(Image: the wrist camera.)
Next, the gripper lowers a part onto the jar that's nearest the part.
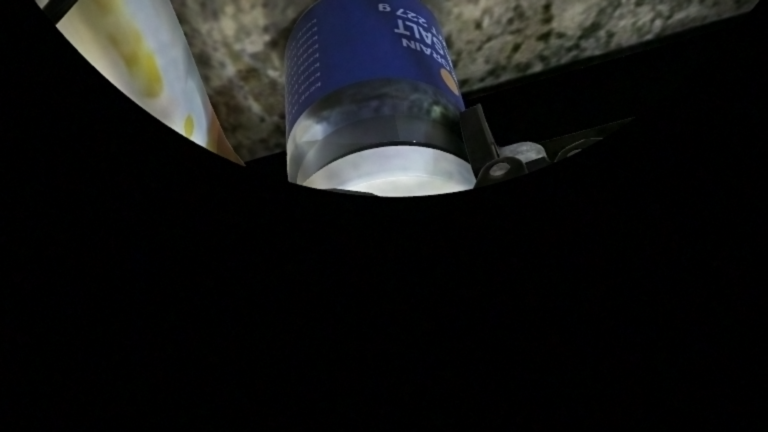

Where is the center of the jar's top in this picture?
(389, 207)
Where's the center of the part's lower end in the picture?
(391, 224)
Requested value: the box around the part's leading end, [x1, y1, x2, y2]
[285, 145, 494, 285]
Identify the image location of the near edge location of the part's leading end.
(377, 146)
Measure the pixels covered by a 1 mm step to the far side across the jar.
2.0
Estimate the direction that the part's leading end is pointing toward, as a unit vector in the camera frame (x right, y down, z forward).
[-0.11, -0.73, 0.67]
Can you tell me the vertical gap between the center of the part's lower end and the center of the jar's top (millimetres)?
6 mm
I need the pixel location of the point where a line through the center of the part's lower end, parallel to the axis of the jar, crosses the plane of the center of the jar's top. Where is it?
(388, 209)
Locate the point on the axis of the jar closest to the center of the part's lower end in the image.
(392, 223)
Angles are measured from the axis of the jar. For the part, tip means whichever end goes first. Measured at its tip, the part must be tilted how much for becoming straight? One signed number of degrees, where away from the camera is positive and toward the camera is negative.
-3.4°
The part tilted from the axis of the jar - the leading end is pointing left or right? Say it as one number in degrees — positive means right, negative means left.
0.6
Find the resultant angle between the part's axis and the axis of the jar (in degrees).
3.5°
